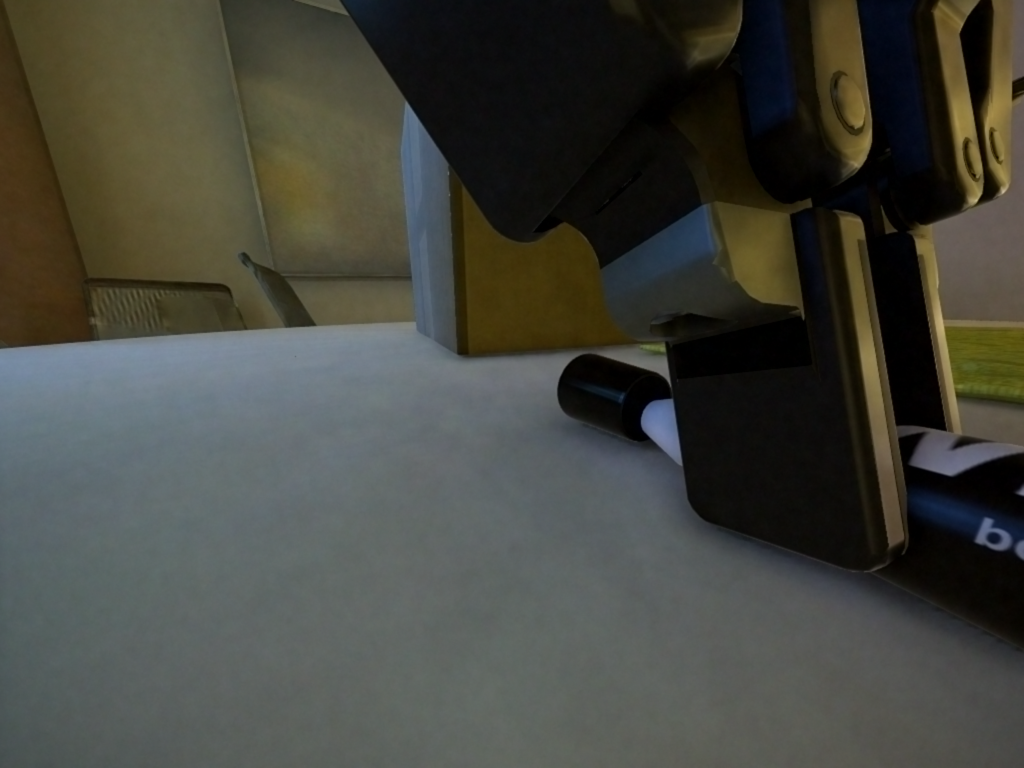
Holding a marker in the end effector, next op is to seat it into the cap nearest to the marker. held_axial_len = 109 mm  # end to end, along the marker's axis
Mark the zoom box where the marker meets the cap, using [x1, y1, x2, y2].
[550, 330, 700, 480]
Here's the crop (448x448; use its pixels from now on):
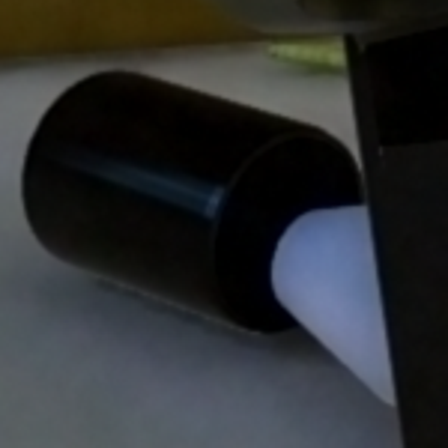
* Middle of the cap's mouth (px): (290, 233)
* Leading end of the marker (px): (312, 261)
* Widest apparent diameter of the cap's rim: 194 px
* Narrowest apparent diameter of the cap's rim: 135 px
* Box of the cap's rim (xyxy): [215, 137, 360, 325]
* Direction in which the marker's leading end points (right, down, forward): [-0.41, -0.18, 0.89]
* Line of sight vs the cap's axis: 50°
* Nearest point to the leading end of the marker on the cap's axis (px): (307, 238)
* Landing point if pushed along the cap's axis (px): (294, 255)
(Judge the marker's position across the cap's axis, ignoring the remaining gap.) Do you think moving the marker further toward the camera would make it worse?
No
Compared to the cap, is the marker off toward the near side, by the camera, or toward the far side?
Toward the far side, 1 mm.
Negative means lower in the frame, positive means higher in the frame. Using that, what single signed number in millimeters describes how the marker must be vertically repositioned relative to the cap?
+1 mm
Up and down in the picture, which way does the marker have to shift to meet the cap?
Up
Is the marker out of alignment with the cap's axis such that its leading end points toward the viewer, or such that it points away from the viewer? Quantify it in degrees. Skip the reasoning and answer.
0°
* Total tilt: 1°
